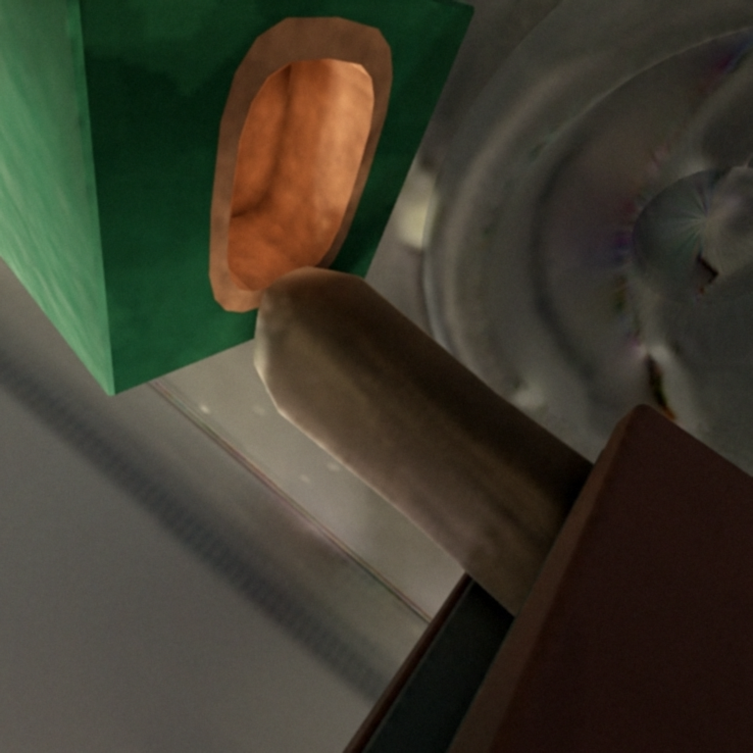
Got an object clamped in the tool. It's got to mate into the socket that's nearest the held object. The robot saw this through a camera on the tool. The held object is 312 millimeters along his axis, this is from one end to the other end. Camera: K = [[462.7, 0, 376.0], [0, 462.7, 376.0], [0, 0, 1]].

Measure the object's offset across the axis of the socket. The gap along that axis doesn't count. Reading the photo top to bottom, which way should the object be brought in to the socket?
Toward the top

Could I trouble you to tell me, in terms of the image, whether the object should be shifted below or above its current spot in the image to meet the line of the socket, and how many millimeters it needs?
Above, 13.7 mm

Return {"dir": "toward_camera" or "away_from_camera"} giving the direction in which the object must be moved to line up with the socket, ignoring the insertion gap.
{"dir": "toward_camera"}

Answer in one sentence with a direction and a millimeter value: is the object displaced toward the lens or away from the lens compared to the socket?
It is displaced 15.4 mm away from the lens.

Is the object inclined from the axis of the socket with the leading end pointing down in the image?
Yes
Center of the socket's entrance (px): (299, 192)
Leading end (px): (279, 316)
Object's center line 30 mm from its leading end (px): (434, 444)
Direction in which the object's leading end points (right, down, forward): [-0.75, -0.61, 0.26]

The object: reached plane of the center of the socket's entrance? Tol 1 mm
Yes
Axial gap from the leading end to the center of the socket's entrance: 0.3 mm
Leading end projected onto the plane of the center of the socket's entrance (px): (277, 314)
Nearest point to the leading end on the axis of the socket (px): (301, 194)
